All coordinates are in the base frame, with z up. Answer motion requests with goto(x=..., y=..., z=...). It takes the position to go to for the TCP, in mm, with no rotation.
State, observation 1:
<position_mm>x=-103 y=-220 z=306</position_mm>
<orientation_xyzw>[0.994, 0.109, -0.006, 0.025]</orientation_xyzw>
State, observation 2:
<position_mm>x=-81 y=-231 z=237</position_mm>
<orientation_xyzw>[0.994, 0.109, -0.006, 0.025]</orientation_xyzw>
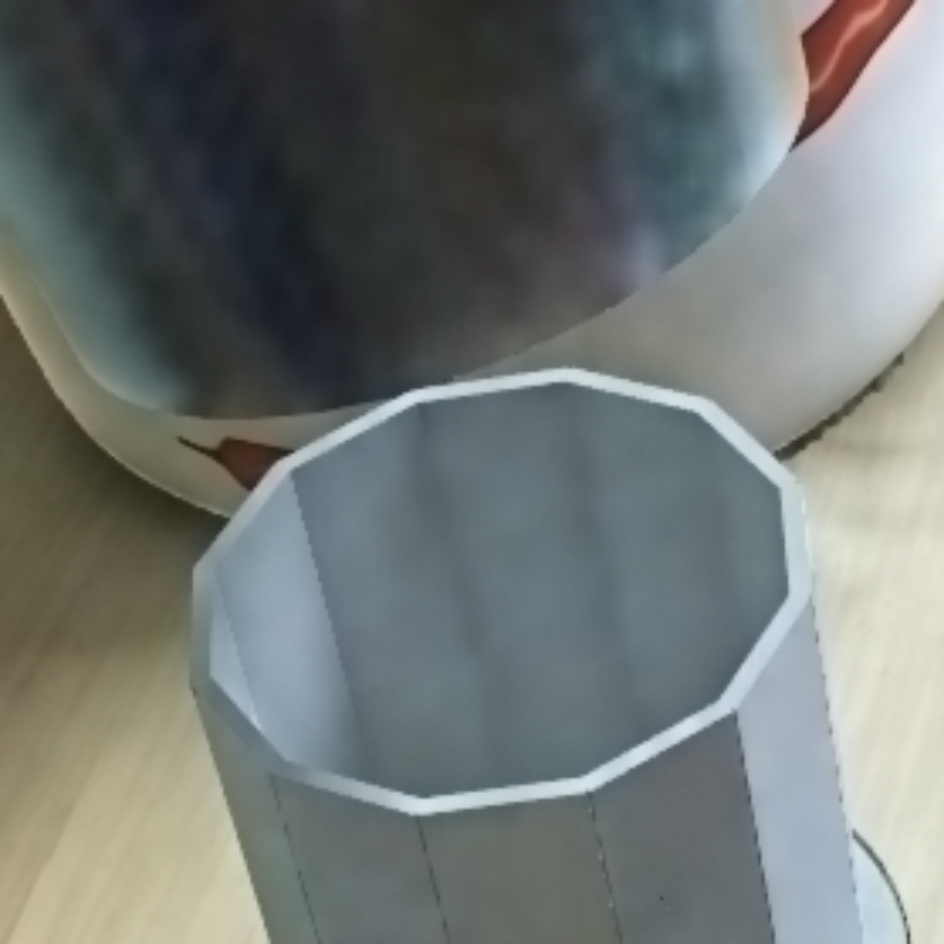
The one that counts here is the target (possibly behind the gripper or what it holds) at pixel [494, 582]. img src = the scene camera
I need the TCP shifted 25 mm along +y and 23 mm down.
goto(x=-81, y=-206, z=214)
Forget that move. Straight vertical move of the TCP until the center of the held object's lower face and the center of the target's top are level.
goto(x=-81, y=-231, z=208)
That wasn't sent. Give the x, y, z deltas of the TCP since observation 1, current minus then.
x=22 y=-11 z=-69
